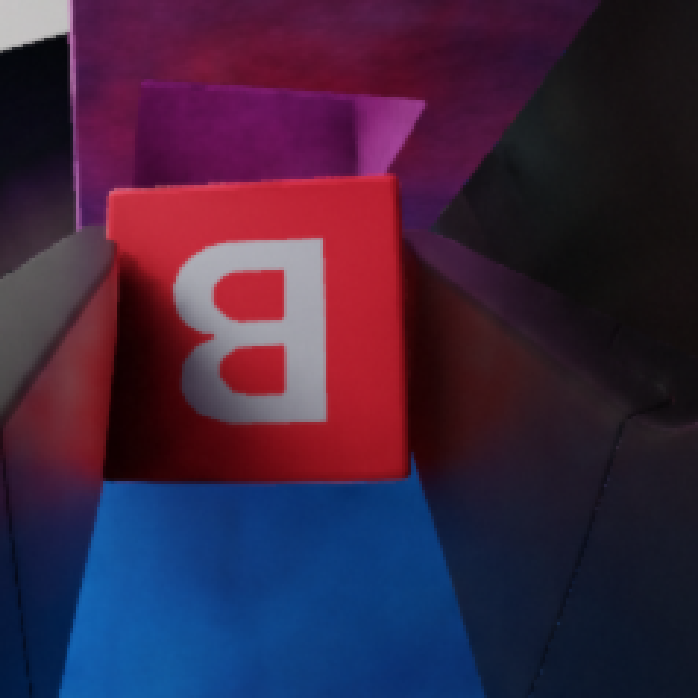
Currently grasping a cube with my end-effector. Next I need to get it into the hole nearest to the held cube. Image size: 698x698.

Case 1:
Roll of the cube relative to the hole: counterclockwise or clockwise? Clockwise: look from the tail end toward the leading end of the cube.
Counterclockwise
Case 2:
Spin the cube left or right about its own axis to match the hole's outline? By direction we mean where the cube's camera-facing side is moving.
Right
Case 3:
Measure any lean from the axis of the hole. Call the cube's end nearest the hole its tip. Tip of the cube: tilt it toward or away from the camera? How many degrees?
Away, 7.5°
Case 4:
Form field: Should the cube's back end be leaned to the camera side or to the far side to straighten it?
The back end should be leaned 7.5° to the camera side.
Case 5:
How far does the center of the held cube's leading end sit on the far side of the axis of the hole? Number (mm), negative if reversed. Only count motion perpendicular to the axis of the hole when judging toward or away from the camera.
-2.4
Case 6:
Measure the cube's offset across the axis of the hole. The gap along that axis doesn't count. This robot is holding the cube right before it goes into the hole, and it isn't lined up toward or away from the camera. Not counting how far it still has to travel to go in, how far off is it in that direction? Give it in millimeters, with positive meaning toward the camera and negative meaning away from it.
+2.4 mm
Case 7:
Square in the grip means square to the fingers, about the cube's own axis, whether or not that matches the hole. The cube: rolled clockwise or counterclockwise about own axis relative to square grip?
Counterclockwise
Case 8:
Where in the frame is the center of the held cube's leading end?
(268, 219)
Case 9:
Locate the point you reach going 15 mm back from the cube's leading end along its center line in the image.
(269, 349)
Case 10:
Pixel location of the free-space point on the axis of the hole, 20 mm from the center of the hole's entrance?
(266, 314)
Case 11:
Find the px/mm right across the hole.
8.3
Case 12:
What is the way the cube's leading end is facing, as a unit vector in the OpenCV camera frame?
[0.01, -0.95, 0.32]
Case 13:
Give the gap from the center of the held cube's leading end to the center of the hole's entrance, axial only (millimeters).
9.4 mm
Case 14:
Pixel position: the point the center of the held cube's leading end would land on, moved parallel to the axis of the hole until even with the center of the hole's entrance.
(267, 146)
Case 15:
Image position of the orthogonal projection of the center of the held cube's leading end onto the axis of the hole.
(266, 227)
